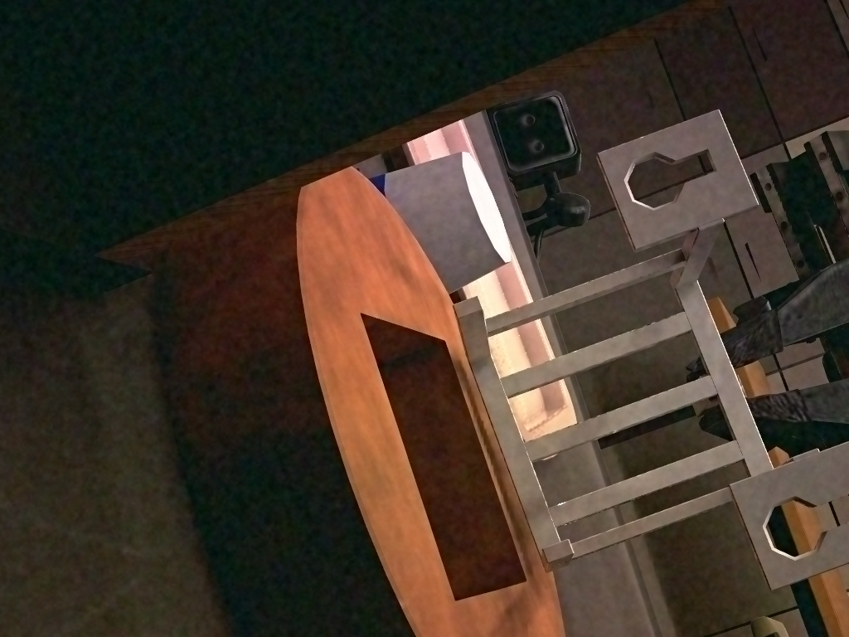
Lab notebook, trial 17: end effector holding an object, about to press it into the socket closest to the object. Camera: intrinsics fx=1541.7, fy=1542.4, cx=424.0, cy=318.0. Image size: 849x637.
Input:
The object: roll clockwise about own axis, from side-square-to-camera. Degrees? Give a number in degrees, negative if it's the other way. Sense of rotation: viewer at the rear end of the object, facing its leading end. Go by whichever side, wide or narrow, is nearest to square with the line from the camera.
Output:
+6
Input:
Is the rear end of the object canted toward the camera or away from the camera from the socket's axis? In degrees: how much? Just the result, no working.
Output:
away, 13°
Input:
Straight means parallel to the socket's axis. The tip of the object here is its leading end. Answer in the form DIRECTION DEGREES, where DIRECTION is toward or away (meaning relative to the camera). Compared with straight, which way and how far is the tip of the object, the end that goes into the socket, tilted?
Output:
toward 13
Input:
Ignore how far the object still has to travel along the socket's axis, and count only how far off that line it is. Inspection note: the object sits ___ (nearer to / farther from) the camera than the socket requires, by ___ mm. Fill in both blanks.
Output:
Farther from, 12 mm
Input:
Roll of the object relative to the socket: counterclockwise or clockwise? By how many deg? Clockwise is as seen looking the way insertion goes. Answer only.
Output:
clockwise, 1°
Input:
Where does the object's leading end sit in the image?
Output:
[502, 448]
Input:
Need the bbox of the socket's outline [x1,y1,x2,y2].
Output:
[359, 312, 527, 601]
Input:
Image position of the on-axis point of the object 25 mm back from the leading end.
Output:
[589, 416]
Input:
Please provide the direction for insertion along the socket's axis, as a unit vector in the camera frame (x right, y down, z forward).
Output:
[-0.91, 0.35, 0.23]
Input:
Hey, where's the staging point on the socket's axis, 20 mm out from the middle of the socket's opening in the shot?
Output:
[519, 431]
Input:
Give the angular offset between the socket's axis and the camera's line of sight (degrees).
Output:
76°
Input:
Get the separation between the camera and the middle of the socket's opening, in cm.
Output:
40.7 cm
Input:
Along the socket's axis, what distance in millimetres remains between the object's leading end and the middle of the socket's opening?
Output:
11 mm
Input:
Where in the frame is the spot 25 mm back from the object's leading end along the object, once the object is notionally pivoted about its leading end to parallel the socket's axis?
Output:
[588, 416]
